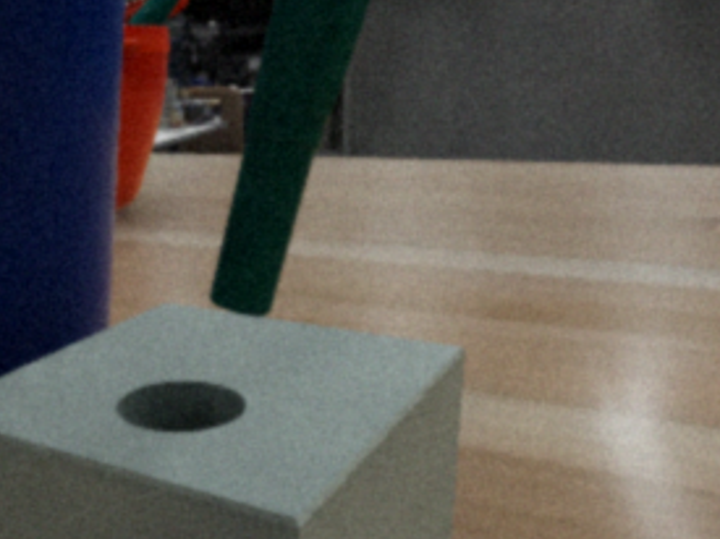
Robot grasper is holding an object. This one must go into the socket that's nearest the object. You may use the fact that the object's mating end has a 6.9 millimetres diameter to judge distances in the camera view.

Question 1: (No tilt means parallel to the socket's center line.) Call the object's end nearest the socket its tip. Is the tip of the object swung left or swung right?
It's swung left.

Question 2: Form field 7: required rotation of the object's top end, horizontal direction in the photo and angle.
Left, 15°

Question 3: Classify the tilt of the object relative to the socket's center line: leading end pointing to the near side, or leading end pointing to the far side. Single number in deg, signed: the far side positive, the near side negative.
-6

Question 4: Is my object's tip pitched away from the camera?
No.

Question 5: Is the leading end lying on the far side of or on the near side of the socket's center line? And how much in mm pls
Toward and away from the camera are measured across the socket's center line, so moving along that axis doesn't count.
Far side, 2.3 mm

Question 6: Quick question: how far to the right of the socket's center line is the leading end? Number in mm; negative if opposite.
+5.7

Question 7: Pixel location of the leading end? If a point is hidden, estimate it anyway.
(238, 309)

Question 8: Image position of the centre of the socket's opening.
(180, 404)

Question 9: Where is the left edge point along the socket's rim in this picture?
(116, 405)

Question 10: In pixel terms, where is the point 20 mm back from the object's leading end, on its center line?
(293, 98)

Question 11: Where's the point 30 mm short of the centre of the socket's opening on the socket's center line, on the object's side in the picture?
(171, 80)

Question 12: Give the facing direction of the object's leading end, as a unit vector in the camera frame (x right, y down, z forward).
[-0.23, 0.95, 0.21]

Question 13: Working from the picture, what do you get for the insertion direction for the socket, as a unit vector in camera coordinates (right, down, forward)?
[0.04, 0.96, 0.29]

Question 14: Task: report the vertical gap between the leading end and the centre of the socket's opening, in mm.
8.7 mm

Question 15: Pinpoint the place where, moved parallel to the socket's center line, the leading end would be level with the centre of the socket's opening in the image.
(239, 394)

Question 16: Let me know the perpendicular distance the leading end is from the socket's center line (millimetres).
6.1 mm

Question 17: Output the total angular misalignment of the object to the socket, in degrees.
16°
